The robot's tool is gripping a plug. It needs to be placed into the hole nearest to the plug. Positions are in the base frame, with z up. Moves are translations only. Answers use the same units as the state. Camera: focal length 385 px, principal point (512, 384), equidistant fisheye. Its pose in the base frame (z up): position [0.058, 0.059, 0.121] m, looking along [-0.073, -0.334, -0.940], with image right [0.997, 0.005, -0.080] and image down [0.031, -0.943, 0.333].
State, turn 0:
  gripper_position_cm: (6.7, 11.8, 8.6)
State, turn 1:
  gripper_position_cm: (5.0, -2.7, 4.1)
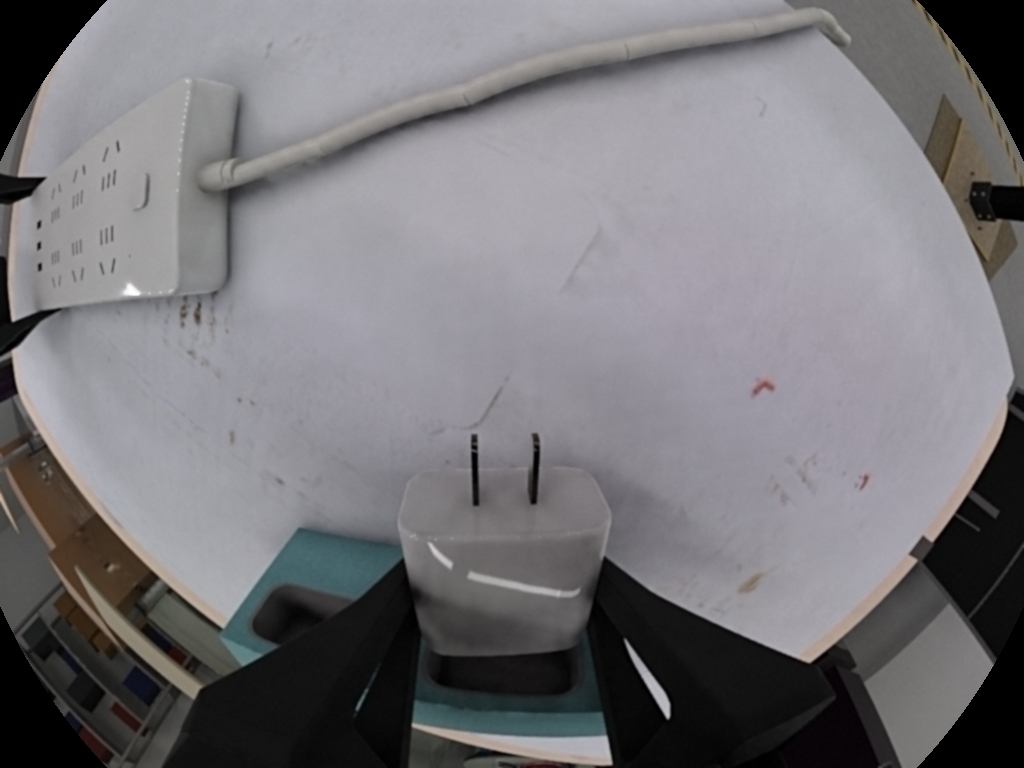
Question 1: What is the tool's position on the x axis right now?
5.0
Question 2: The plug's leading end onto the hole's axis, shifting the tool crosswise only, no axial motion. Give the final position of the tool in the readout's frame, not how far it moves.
(5.0, -2.7, 4.4)
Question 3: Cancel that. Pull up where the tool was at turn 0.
(6.7, 11.8, 8.6)
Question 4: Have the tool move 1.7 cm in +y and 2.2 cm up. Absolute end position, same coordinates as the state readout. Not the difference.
(5.0, -1.0, 6.3)
